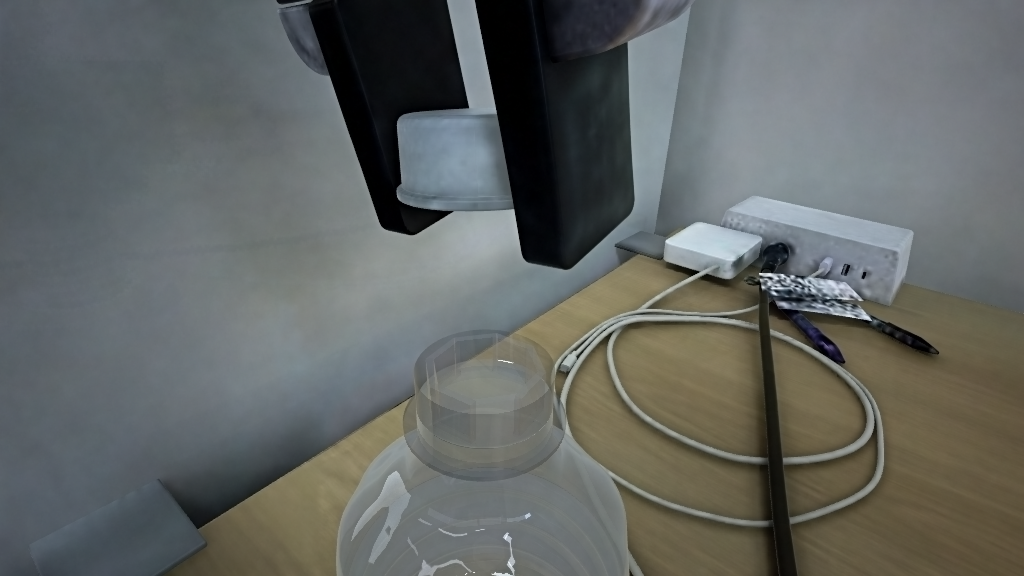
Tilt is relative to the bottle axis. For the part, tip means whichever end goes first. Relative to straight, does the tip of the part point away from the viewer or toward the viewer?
toward
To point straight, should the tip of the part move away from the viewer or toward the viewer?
away
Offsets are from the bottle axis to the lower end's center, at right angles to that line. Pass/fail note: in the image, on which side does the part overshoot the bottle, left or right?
Right
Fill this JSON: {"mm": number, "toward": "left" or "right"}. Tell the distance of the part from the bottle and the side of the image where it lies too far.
{"mm": 1, "toward": "right"}
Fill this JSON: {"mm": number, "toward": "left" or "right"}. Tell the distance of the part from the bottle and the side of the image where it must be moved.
{"mm": 1, "toward": "left"}
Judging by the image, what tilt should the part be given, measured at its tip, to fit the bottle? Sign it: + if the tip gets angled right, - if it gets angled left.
-3°
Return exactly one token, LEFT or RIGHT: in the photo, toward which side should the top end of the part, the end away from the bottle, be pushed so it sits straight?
RIGHT
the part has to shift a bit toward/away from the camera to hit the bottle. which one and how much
toward, 5 mm
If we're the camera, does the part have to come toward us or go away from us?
toward us
